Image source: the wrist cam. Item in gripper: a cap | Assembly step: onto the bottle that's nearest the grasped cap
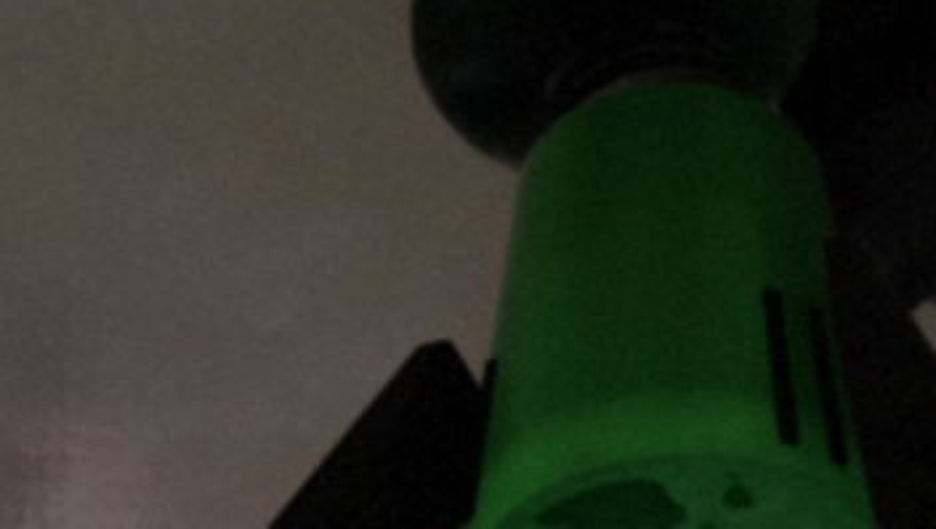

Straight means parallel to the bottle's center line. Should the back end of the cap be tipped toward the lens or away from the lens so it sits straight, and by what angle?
Away from the lens, 6°
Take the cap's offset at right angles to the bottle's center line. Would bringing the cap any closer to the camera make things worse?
Yes
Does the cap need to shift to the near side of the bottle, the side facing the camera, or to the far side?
far
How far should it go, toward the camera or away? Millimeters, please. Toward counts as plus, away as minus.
-1.6 mm
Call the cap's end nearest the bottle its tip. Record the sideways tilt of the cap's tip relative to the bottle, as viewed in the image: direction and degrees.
Right, 10°
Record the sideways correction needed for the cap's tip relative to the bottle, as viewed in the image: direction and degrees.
Left, 10°
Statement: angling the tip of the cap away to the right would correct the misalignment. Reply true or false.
false
